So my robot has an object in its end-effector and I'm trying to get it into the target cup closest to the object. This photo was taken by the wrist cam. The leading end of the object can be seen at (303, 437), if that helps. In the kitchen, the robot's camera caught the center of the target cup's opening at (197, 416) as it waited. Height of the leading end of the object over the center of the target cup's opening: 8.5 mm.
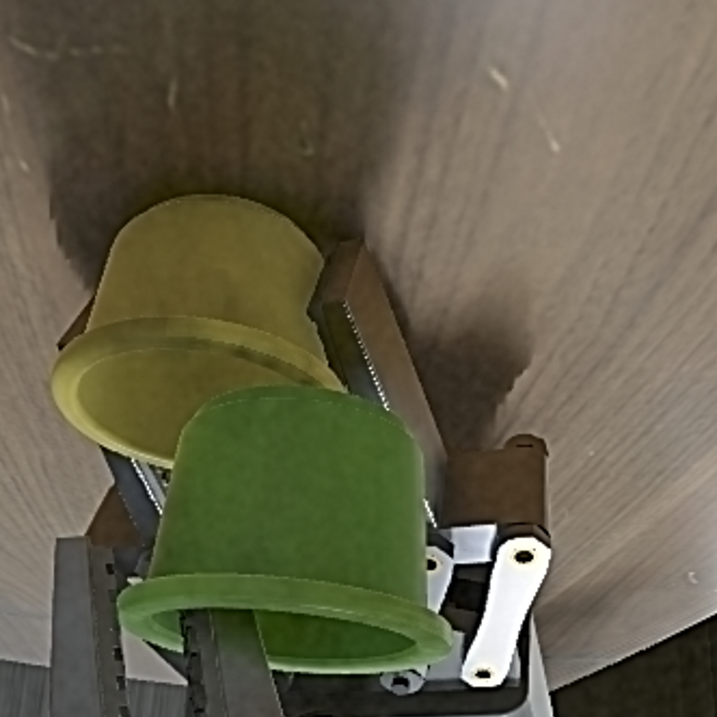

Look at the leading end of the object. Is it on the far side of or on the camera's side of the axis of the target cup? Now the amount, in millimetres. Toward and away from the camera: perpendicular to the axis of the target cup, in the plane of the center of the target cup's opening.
13.5 mm to the camera's side

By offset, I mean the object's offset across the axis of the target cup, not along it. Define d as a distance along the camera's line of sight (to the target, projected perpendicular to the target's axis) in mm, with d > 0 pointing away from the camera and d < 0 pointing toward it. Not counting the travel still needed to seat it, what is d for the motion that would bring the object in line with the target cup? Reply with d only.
13.5

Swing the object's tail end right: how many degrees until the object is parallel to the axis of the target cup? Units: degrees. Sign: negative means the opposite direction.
1

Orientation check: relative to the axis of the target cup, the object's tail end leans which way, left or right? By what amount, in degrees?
1 degree left

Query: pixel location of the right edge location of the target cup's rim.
(321, 429)

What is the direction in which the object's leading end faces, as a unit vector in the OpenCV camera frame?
[0.09, -0.85, 0.52]

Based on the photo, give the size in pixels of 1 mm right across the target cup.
5.5

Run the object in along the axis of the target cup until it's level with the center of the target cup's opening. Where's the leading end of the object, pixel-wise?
(306, 392)

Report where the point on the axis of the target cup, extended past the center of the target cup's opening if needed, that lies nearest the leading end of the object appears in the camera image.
(191, 458)
